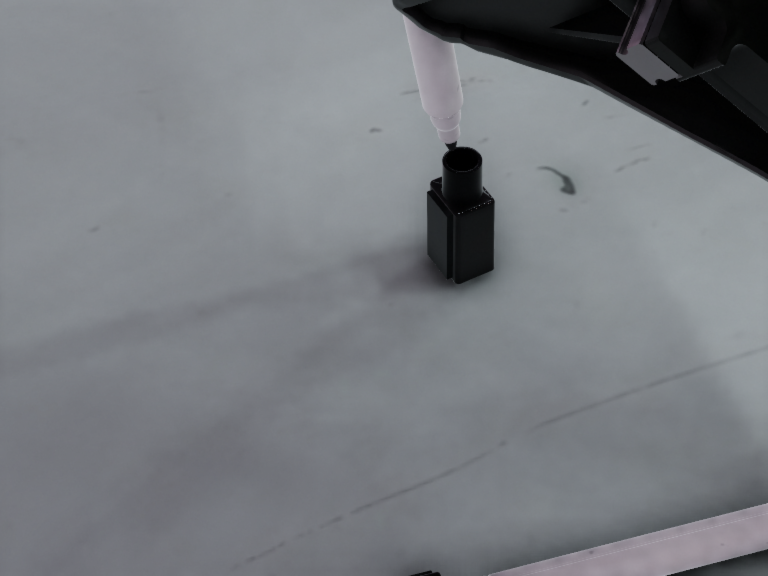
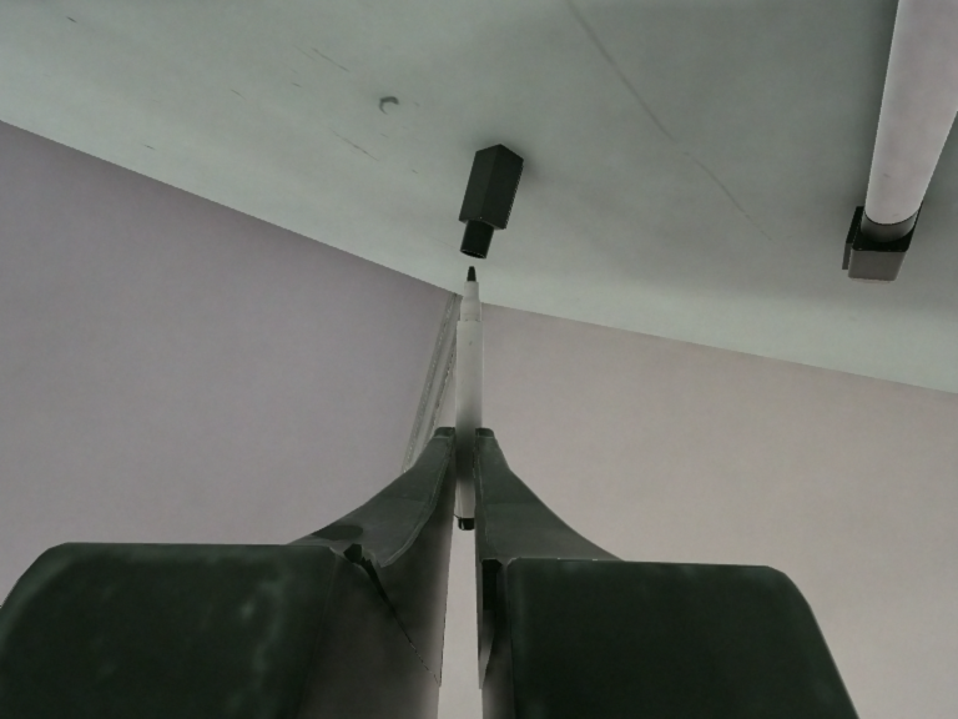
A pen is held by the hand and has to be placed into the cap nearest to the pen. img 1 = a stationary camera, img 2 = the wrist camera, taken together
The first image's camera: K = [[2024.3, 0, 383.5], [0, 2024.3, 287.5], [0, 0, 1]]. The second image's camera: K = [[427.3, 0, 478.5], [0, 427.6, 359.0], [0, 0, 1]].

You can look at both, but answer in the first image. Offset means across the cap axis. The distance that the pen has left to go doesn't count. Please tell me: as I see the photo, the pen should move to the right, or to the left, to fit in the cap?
To the right
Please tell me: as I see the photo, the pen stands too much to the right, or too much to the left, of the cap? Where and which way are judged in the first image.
Too much to the left
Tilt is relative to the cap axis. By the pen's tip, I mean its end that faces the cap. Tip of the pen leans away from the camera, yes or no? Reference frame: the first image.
Yes
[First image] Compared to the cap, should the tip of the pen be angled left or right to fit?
Left.
